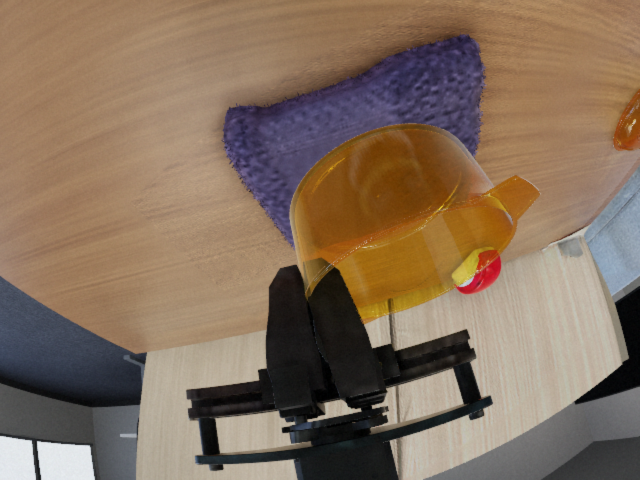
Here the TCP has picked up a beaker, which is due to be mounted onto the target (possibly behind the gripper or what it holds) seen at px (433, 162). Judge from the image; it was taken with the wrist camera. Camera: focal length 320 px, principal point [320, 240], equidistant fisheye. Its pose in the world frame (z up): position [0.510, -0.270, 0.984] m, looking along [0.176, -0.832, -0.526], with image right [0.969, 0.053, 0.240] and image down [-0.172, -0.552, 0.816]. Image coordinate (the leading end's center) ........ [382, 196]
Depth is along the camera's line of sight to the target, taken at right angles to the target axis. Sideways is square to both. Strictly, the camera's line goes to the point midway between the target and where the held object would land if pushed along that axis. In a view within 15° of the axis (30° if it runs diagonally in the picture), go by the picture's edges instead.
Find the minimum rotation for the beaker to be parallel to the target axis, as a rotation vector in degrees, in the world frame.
[-1, 0, 0]
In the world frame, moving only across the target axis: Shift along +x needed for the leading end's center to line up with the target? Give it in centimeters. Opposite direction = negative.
2.59
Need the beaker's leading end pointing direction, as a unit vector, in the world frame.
[0.00, 0.02, -1.00]
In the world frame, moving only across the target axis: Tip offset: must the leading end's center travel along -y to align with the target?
No
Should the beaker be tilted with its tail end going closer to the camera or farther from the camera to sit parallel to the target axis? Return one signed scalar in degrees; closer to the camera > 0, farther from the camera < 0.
1
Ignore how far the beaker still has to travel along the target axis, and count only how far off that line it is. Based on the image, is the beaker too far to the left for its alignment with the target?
Yes
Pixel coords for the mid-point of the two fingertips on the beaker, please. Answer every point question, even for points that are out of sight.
[306, 273]
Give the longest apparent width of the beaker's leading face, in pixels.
186
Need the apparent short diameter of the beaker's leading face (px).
110
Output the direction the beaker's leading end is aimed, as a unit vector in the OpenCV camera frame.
[-0.24, -0.83, 0.51]
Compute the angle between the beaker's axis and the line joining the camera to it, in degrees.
56
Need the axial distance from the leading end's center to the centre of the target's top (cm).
0.73
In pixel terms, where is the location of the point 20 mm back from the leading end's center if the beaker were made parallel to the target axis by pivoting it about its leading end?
[399, 234]
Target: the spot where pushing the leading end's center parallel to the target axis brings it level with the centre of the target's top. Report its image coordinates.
[376, 183]
